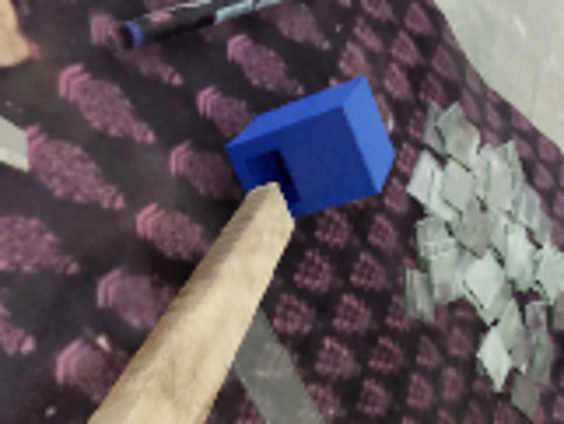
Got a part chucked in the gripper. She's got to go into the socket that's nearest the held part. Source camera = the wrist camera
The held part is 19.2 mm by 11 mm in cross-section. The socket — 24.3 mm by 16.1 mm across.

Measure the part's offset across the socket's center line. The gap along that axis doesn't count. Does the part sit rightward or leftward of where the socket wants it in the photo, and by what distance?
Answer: Rightward, 6 mm
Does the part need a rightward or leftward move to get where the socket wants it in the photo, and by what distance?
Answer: Leftward, 6 mm
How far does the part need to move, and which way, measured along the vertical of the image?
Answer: 3 mm toward the top
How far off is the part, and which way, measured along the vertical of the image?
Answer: 3 mm toward the bottom
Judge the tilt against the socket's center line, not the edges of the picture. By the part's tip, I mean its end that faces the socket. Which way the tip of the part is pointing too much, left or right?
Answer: It points too much to the left.
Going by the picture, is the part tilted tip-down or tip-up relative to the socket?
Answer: tip-down
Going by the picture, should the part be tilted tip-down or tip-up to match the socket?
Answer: tip-up
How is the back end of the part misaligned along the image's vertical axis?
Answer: Tilted up
